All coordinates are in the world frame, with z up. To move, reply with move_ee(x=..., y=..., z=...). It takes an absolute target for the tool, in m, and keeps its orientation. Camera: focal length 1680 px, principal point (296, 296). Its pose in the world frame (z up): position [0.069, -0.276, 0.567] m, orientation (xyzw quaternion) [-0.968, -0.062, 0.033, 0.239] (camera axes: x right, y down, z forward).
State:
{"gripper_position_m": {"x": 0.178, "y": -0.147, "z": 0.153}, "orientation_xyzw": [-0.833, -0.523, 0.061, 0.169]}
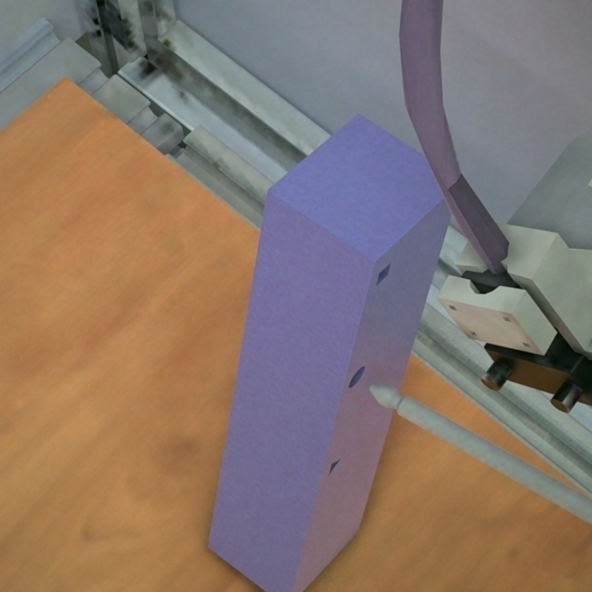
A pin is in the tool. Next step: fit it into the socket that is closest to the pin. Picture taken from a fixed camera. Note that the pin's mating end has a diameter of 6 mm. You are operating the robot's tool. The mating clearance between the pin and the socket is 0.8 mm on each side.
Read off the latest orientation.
[-0.833, -0.523, 0.061, 0.169]

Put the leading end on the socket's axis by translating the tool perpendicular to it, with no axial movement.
move_ee(x=0.178, y=-0.147, z=0.153)
